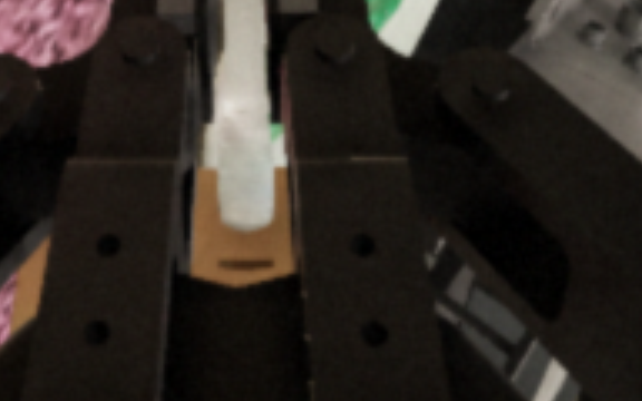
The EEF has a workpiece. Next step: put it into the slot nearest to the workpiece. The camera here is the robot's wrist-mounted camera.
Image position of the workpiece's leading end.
(246, 228)
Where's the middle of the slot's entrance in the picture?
(245, 264)
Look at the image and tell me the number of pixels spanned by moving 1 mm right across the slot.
3.9
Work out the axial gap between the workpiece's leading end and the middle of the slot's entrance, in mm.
11.5 mm
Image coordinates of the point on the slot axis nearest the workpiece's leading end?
(244, 243)
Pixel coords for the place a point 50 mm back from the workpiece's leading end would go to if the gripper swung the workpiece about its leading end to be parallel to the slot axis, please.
(239, 120)
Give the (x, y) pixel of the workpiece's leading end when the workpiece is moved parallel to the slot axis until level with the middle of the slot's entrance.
(247, 250)
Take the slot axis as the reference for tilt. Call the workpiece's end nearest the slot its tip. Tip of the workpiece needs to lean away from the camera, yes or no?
No
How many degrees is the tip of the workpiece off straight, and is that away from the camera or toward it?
7°, away from the camera
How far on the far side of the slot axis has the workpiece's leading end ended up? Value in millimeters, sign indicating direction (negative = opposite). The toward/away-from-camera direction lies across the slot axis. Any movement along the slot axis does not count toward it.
3.7
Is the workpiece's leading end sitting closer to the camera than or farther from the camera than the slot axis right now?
farther
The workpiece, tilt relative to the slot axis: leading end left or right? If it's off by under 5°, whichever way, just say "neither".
neither
